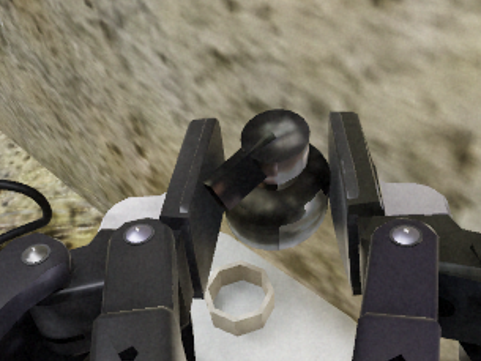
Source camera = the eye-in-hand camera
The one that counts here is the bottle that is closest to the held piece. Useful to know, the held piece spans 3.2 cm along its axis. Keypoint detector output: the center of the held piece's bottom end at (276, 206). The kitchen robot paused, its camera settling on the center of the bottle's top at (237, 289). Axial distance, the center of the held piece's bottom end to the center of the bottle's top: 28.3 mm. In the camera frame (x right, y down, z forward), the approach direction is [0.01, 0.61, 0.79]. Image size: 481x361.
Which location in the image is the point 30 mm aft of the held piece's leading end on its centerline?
(275, 135)

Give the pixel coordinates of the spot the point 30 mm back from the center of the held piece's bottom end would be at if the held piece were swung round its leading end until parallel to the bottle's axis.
(273, 116)

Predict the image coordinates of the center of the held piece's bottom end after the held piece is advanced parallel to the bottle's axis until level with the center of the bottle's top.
(278, 269)

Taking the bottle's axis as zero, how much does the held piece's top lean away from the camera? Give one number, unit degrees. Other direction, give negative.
-10.2

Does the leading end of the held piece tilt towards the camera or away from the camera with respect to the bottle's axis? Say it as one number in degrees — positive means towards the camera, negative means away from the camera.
-10.2

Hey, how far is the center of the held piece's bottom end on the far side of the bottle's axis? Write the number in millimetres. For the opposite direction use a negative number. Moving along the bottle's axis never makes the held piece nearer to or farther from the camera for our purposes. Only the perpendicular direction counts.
+5.6
